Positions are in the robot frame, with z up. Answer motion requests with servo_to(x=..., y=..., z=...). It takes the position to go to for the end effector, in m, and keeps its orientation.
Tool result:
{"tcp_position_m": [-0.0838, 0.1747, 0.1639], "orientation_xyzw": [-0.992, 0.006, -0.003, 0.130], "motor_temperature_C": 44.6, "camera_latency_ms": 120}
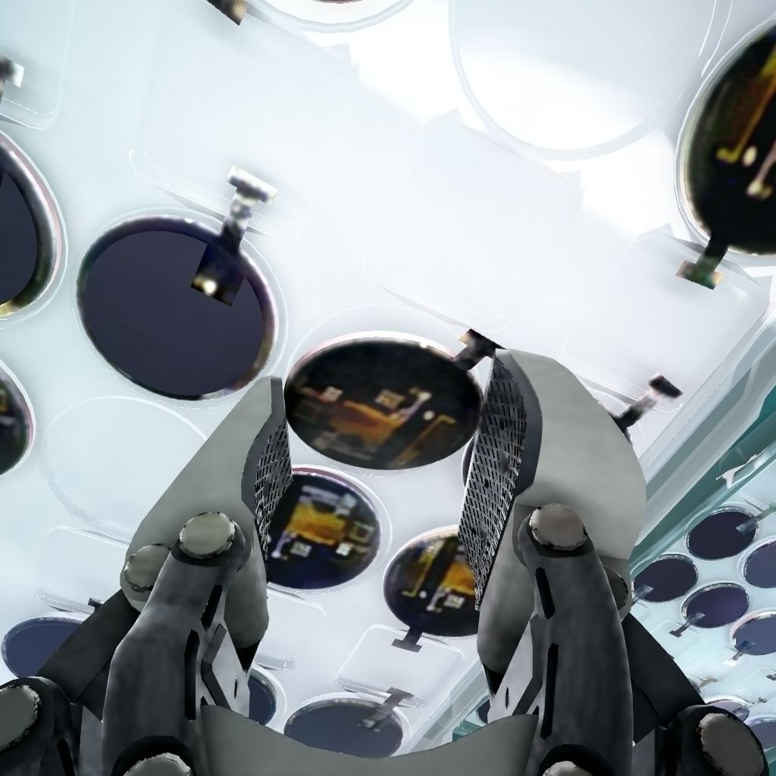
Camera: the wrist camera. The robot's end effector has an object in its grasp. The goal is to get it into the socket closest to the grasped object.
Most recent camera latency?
120 ms
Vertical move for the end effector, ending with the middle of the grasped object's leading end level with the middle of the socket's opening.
servo_to(x=-0.0838, y=0.1747, z=0.1548)
